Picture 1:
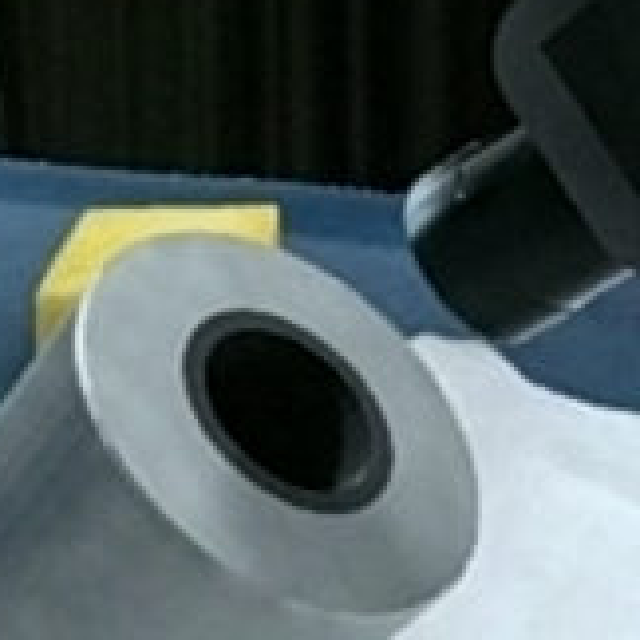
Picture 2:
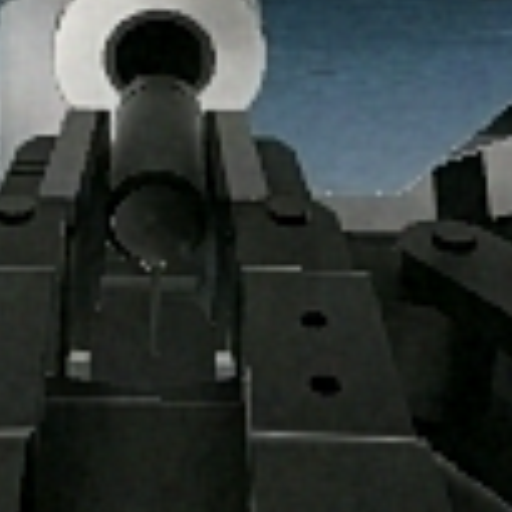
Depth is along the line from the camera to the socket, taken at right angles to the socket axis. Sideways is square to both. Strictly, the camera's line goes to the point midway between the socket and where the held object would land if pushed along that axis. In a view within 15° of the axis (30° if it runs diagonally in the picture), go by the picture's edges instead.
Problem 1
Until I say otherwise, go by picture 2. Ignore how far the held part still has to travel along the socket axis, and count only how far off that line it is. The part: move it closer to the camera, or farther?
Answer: Farther

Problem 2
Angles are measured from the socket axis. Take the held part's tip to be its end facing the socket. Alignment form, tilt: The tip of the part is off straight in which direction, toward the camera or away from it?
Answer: The tip is off straight by 12° away from the camera.
